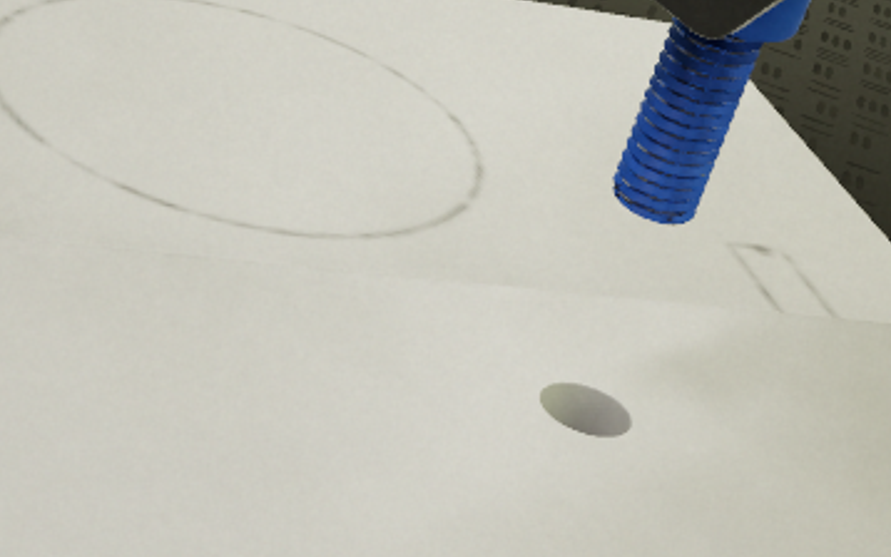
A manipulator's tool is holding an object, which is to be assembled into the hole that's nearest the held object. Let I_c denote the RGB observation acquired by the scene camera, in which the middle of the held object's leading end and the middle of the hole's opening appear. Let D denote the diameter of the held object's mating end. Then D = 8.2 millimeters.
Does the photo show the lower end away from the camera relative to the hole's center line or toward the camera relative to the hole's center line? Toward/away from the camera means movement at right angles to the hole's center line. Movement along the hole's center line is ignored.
Away
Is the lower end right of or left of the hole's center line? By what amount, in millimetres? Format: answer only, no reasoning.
Left, 1 mm
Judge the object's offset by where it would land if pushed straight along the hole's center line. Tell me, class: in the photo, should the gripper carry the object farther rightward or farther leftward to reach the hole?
It should carry it farther rightward.
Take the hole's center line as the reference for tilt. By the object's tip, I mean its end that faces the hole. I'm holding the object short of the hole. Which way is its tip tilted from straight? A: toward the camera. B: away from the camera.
B
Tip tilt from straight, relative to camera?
4° away from the camera.
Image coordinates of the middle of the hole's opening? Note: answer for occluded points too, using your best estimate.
(586,408)
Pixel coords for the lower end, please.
(652,199)
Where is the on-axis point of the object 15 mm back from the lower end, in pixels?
(707,58)
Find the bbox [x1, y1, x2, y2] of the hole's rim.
[540, 381, 631, 435]
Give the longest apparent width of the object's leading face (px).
90 px
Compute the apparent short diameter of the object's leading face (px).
41 px
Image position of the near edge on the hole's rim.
(578,430)
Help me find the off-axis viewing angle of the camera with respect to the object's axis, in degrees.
63 degrees
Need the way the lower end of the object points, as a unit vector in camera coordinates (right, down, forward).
[-0.31, 0.81, 0.49]
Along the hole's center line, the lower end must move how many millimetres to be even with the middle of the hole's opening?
22 mm
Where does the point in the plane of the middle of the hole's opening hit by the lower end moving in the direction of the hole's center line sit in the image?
(579,398)
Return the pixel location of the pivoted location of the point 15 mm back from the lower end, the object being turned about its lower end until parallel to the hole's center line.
(706,53)
